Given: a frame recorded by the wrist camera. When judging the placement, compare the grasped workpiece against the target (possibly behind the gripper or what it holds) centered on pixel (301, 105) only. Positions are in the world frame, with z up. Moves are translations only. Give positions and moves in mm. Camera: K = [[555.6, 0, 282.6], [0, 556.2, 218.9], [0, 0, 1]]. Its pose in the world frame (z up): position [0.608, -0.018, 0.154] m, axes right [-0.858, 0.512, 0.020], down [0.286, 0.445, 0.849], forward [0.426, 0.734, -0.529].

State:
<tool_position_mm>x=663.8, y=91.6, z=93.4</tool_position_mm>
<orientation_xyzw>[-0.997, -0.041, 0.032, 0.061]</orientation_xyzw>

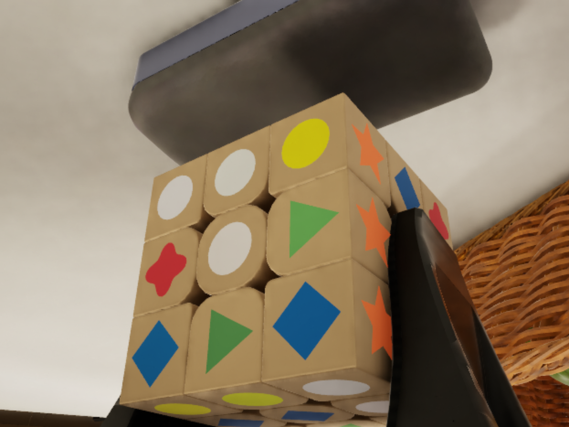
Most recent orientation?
[-0.997, -0.041, 0.032, 0.061]
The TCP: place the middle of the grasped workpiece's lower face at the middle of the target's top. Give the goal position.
x=669.5, y=103.3, z=49.9
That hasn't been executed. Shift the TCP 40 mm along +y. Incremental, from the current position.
x=0.0, y=40.0, z=0.0
